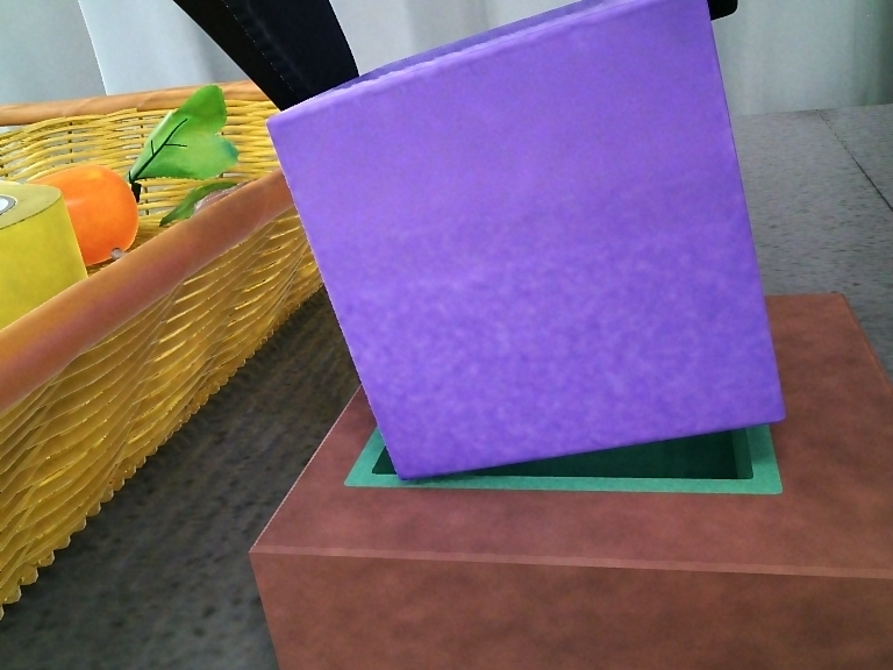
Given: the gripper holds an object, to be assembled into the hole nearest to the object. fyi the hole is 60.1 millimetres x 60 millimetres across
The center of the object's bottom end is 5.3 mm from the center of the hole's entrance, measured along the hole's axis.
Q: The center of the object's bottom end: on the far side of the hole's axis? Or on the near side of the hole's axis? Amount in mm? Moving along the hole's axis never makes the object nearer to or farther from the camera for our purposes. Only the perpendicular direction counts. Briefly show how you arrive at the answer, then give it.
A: Bottom at (591, 369), hole at (569, 387)
Gap along the axis ≈ 5.3 mm
Pushed straight in, it lands at (592, 395)
Its miss has a component of 9.1 px to the near side
Scale that way ≈ 2.52 px/mm
Offset = 9.1 / 2.52 = 3.6 mm
Answer: 3.6 mm to the near side
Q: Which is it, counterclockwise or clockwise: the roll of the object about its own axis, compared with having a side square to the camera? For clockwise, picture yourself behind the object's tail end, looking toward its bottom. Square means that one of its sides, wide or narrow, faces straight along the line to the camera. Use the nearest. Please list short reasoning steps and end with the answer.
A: Across its bottom, its midline runs from (438, 397) to (762, 336)
Square to the camera, that would run from (435, 410) to (756, 325)
So it's rolled about 10° clockwise
Answer: clockwise
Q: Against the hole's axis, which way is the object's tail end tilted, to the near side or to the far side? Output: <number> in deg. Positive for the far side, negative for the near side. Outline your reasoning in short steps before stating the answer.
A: If it were straight, the object would be seen about 64° from end-on
It's seen about 65° from end-on
Its tail end leans 65 - 64 = 1° to the far side, so its bottom points to the near side
Answer: +1
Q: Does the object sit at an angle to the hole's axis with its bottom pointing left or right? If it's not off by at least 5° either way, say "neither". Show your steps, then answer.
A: Bottom at (591, 369)
50 mm back along its center line: (515, 95)
If it were straight, that would be at (571, 84)
The difference has a component of 57.2 px left
At about 6.36 px/mm, that's 57.2 / 6.36 = 9.0 mm
Its tail end leans asin(9.0 / 50) = 10° that way, so its bottom points right
Answer: right
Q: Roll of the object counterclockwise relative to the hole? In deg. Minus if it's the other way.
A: +1
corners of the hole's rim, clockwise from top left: (448, 327), (726, 319), (755, 479), (369, 474)
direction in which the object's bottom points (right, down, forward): [0.30, 0.89, 0.34]
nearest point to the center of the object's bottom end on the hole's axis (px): (567, 362)
